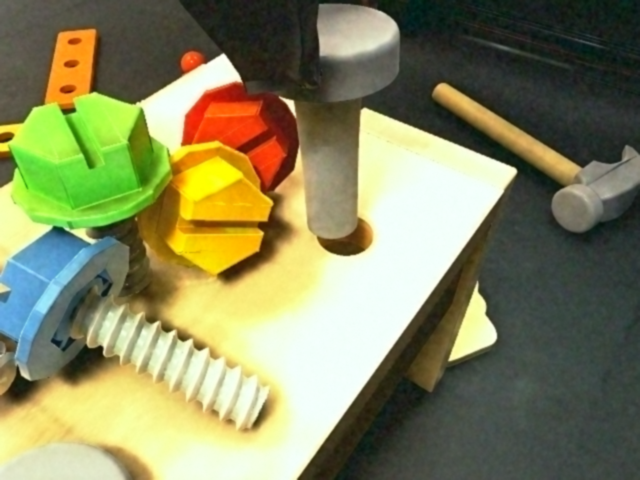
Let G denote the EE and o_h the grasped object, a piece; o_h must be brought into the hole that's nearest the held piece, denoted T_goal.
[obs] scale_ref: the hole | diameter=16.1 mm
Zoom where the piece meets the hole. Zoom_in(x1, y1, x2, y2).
zoom_in(220, 30, 480, 290)
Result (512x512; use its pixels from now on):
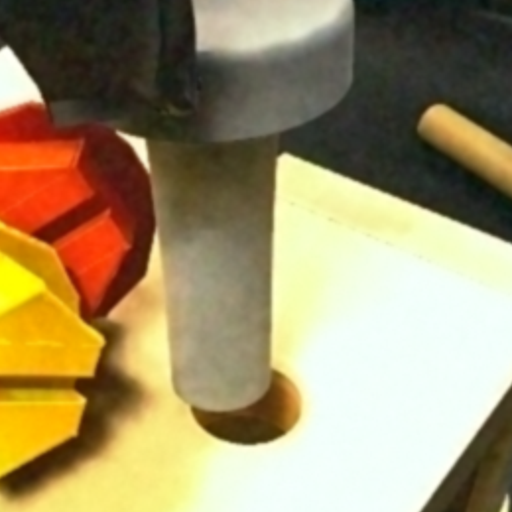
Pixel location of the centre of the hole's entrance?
x=246, y=402
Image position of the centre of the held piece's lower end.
x=221, y=381
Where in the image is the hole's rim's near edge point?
x=244, y=444
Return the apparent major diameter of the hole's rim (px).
112 px
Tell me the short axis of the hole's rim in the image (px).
81 px
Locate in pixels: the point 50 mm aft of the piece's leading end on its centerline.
x=208, y=37
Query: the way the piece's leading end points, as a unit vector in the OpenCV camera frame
[0.04, 0.76, 0.65]
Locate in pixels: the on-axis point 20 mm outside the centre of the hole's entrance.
x=253, y=297
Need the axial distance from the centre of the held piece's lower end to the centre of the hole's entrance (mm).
3.4 mm
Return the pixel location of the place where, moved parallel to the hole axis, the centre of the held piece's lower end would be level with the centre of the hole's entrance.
x=220, y=397
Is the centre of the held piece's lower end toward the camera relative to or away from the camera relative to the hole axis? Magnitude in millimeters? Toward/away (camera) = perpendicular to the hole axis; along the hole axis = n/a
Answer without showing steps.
Away, 0.7 mm
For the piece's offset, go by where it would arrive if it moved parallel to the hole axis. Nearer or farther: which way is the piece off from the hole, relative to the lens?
Farther
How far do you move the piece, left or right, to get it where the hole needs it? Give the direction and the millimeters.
3.7 mm right
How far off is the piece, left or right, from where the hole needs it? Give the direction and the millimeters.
3.7 mm left
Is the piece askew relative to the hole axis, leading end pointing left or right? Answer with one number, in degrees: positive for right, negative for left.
4
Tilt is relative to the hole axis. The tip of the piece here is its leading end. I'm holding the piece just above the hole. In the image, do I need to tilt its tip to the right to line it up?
No
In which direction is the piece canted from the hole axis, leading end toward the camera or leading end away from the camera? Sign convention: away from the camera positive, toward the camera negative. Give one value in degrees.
-6
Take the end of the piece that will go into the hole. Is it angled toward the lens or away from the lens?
Toward the lens
